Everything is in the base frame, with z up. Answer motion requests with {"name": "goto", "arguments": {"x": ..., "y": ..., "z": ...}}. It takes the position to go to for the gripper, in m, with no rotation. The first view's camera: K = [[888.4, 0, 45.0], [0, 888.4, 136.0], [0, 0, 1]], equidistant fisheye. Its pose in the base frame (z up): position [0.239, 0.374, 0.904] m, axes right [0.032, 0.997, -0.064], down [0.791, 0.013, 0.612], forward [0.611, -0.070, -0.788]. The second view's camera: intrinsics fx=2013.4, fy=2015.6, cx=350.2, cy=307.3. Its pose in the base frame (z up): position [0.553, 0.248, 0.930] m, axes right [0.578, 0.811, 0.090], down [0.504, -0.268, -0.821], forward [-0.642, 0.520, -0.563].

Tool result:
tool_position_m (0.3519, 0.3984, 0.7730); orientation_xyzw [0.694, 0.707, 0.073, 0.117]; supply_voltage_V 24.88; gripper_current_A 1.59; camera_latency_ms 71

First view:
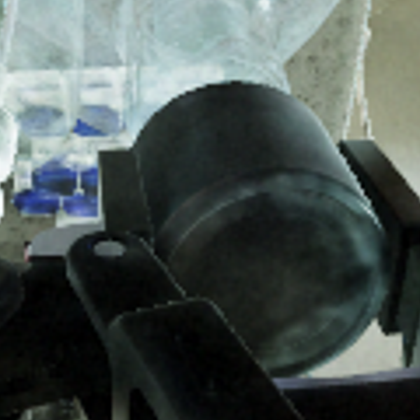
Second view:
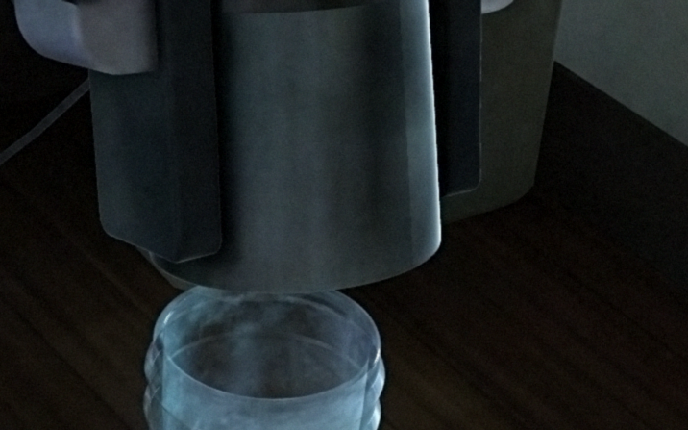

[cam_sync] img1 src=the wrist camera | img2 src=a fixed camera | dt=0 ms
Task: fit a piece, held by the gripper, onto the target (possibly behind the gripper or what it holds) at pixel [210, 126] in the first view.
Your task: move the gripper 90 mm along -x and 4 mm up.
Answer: {"name": "goto", "arguments": {"x": 0.2619, "y": 0.3984, "z": 0.7770}}
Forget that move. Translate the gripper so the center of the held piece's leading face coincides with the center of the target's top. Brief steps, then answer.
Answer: Now at (0.3519, 0.3984, 0.7730)
Move by (-0.0011, -0.0029, -0.0155)
x: 0.3519 - 0.0011 = 0.3508
y: 0.3984 - 0.0029 = 0.3955
z: 0.7730 - 0.0155 = 0.7575
=> {"name": "goto", "arguments": {"x": 0.3508, "y": 0.3955, "z": 0.7575}}
